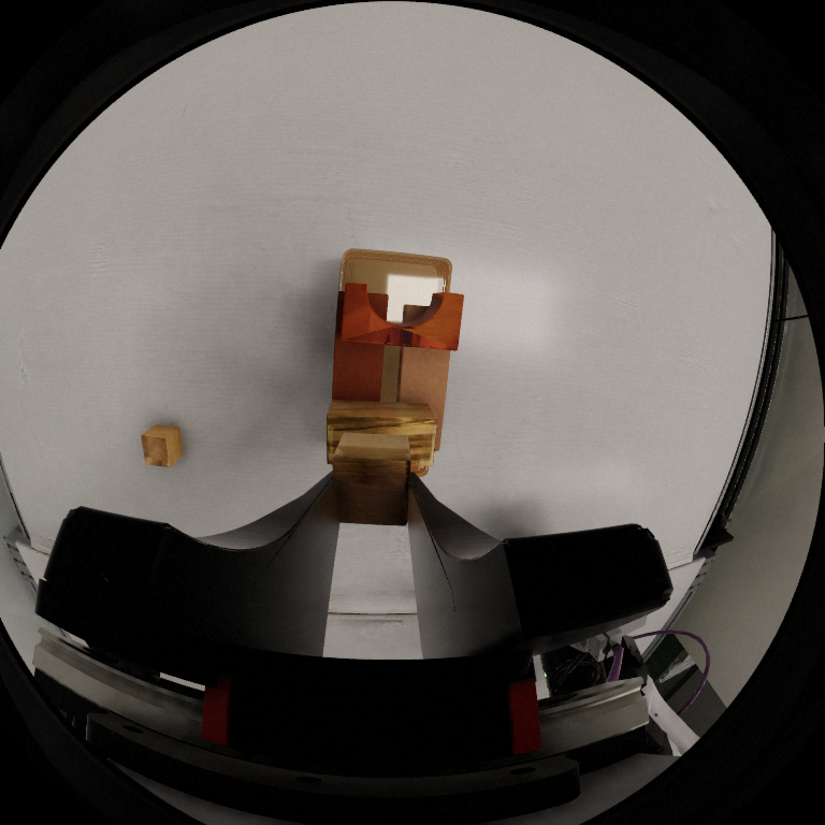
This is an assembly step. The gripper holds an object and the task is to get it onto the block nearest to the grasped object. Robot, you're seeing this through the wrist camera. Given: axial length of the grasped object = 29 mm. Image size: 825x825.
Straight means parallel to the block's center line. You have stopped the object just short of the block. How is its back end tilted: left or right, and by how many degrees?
Left, 4.6°
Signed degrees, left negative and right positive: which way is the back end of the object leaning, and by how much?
-4.6°
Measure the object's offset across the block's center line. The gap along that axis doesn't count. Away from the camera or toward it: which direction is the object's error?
Toward the camera.
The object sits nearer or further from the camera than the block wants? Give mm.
Nearer, 2.7 mm.
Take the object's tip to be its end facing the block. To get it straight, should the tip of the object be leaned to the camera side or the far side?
Lean it 3.1° to the camera side.
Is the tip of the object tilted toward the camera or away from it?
away
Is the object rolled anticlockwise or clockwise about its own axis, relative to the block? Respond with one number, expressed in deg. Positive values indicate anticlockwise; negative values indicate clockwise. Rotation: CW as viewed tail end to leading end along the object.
0.3
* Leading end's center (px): [374, 463]
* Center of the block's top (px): [381, 442]
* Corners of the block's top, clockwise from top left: [325, 414], [438, 418], [433, 467], [326, 465]
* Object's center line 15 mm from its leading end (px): [372, 477]
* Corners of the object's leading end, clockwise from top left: [343, 431], [408, 434], [405, 493], [343, 489]
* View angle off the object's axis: 23.7 degrees
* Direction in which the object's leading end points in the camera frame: [-0.05, -0.26, 0.96]
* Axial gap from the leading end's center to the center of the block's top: 30.2 mm
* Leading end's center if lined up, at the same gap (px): [384, 467]
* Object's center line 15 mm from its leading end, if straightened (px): [376, 479]
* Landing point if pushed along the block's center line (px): [373, 438]
